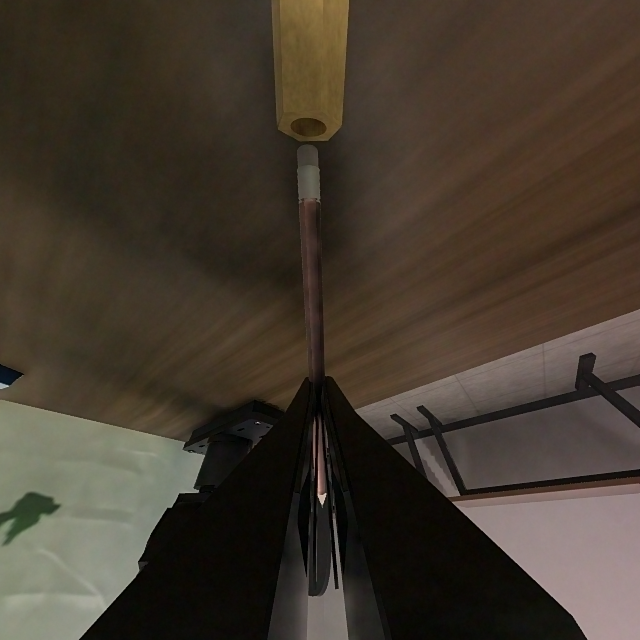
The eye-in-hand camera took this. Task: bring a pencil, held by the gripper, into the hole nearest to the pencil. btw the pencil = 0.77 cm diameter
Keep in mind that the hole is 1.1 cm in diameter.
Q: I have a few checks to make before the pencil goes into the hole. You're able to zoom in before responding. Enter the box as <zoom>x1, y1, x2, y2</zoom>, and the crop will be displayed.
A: <zoom>210, 60, 400, 250</zoom>
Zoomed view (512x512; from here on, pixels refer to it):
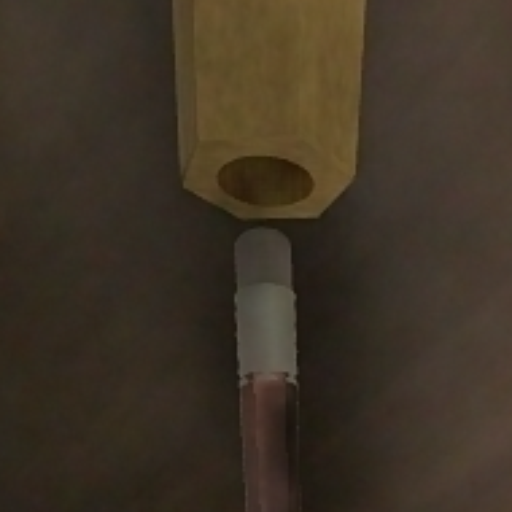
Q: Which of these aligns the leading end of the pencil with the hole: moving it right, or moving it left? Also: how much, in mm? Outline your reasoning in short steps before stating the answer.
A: Leading end at (262, 238), hole at (265, 183)
Gap along the axis ≈ 4.0 mm
Pushed straight in, it lands at (262, 196)
Its miss has a component of 3.1 px left
Scale that way ≈ 8.62 px/mm
Offset = 3.1 / 8.62 = 0.4 mm
Answer: 0.4 mm right
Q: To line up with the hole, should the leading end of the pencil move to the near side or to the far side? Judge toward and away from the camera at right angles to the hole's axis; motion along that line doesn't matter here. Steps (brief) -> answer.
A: Leading end at (262, 238), hole at (265, 183)
Gap along the axis ≈ 4.0 mm
Pushed straight in, it lands at (262, 196)
Its miss has a component of 13.2 px to the far side
Scale that way ≈ 4.35 px/mm
Offset = 13.2 / 4.35 = 3.0 mm
Answer: near side
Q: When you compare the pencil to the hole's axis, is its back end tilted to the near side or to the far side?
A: near side
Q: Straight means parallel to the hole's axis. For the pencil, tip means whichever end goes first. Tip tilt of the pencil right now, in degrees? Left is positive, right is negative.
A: +3°
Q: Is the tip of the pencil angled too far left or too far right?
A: Too far left
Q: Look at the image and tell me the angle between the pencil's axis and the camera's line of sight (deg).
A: 66
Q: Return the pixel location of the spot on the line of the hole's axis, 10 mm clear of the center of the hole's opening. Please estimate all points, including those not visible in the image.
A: (265, 291)
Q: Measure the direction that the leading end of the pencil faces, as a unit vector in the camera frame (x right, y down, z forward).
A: [-0.03, -0.95, -0.31]
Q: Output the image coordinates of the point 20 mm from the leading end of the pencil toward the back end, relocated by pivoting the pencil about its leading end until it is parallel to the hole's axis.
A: (261, 423)
